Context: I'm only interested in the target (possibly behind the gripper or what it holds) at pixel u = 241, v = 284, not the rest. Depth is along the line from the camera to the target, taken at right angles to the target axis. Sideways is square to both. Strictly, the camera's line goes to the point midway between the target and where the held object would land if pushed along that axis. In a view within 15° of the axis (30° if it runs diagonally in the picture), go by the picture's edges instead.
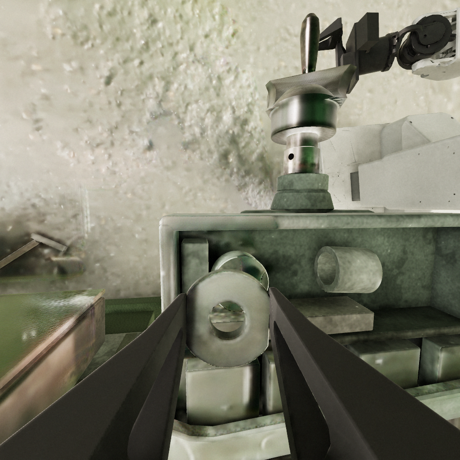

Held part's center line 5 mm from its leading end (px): (227, 318)
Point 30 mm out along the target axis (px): (251, 303)
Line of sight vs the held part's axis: 23°
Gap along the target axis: 41.7 mm
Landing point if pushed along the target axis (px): (219, 285)
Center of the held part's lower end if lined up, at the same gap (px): (256, 312)
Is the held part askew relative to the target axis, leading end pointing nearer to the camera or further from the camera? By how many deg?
Further, 6°
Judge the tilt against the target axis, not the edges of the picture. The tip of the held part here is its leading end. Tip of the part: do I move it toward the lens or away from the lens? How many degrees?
Toward the lens, 6°
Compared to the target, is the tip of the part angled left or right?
Right.
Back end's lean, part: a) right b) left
b
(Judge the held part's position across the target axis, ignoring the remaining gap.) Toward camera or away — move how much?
5.7 mm away from the camera.
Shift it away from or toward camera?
Away
